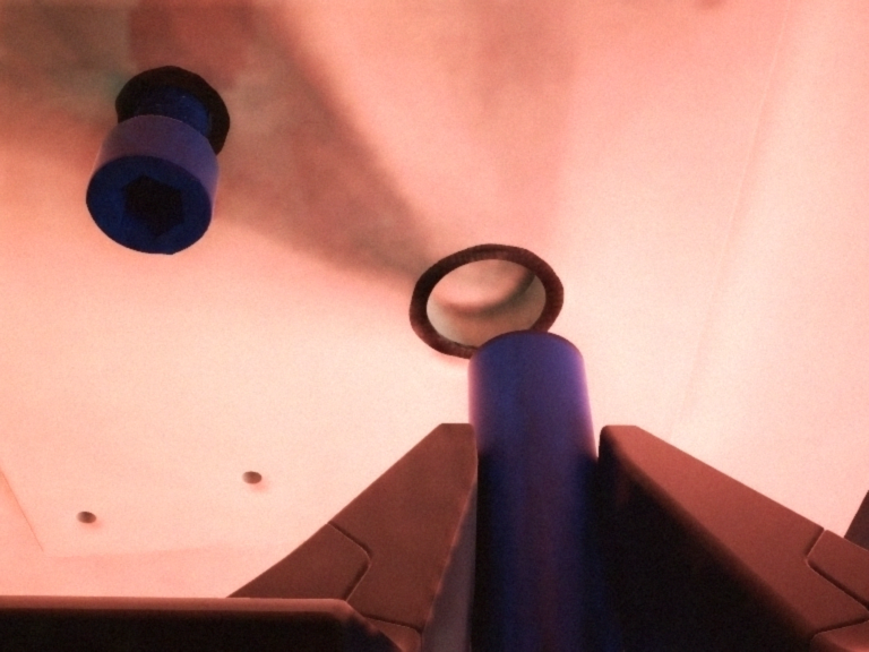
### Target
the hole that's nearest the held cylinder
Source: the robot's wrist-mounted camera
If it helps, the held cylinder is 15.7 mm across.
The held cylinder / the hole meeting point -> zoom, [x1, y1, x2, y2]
[300, 110, 840, 650]
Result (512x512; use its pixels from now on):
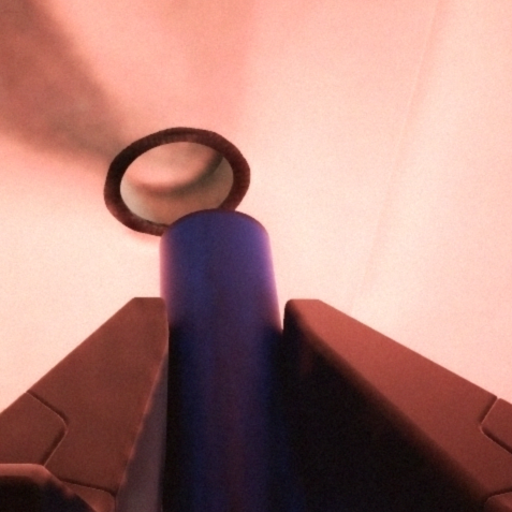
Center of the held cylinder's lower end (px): (214, 244)
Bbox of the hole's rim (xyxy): [120, 142, 234, 226]
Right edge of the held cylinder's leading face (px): (269, 238)
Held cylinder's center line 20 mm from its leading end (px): (222, 362)
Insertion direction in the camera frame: [-0.08, -0.68, 0.73]
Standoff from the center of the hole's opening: 11.2 mm
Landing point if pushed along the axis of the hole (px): (202, 192)
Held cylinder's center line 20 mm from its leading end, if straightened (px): (238, 358)
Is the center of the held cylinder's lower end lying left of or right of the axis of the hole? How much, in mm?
3.6 mm right
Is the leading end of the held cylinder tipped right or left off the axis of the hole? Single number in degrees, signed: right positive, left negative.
+5.7
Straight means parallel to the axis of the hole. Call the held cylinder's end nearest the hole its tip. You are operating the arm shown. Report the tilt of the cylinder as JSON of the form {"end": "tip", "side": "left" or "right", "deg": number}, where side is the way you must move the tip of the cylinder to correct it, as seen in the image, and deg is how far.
{"end": "tip", "side": "left", "deg": 5.7}
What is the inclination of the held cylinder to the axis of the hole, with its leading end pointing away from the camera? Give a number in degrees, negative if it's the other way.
-0.8
